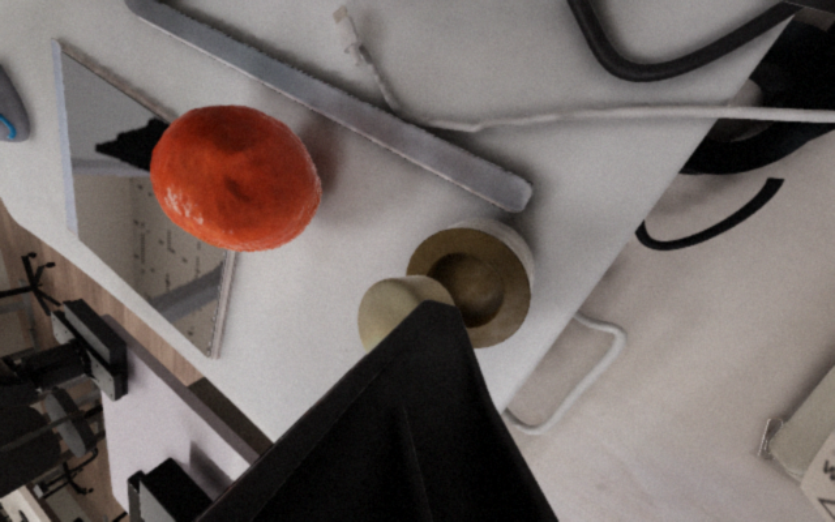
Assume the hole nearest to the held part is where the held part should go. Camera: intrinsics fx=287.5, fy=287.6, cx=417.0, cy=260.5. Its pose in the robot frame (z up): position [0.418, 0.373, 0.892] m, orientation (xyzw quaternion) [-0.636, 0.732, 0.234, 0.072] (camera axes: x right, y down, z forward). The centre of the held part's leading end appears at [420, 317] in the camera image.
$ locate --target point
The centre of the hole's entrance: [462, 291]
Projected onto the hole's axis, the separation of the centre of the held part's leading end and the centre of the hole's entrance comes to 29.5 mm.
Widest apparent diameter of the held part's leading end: 86 px
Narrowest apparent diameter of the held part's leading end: 69 px
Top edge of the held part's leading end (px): [425, 275]
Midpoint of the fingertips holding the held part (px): [410, 328]
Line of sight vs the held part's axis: 36 degrees
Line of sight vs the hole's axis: 26 degrees
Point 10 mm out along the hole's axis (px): [455, 299]
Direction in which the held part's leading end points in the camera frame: [0.57, -0.03, 0.82]
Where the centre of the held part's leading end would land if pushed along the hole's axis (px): [446, 289]
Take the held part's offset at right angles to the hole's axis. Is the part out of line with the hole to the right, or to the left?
left
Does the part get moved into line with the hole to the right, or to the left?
right
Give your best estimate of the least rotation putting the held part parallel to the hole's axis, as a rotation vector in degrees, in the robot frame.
[9, -14, 0]
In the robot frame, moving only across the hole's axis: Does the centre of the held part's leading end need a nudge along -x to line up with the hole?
Yes
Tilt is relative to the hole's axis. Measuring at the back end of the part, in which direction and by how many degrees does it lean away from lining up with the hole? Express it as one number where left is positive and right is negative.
+11°
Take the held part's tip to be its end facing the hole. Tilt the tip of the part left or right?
Left
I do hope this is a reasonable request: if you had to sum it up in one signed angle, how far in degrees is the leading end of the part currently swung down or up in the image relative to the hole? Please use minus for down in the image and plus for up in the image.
-12°
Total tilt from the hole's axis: 16 degrees
